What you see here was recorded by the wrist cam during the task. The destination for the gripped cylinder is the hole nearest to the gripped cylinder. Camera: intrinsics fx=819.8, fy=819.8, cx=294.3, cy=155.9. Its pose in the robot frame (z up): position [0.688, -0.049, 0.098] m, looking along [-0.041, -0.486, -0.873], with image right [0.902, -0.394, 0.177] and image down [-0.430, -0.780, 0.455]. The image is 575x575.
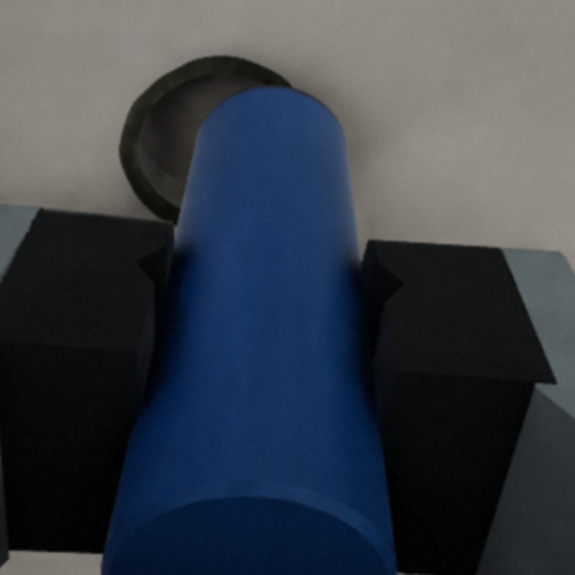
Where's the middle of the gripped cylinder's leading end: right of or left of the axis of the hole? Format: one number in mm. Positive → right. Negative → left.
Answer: 5.4
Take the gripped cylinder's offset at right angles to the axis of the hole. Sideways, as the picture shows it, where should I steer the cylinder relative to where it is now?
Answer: Further left
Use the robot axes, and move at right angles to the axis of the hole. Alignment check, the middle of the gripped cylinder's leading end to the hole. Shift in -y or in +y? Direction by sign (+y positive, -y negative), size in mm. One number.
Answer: 0.5
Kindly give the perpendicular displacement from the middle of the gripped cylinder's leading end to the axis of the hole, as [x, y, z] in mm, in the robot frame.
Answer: [-5.4, 0.5, 0.0]
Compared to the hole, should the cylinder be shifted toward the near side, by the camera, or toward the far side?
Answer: Toward the far side, 0.6 mm.
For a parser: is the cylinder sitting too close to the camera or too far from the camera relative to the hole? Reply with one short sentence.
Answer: It is too close to the camera.
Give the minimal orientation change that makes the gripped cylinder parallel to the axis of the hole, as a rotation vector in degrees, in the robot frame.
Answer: [3, 10, 0]
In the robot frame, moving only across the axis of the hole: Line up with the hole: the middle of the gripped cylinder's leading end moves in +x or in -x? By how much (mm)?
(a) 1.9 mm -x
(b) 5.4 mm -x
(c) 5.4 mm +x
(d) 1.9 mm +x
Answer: b
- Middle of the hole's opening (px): x=218, y=148
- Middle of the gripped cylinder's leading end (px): x=271, y=152
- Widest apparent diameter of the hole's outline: 162 px
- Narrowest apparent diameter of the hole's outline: 142 px
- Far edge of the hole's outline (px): x=238, y=214
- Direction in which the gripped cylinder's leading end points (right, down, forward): [0.00, -0.48, 0.88]
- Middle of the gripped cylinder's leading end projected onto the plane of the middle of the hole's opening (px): x=264, y=131
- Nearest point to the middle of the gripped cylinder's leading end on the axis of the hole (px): x=223, y=170
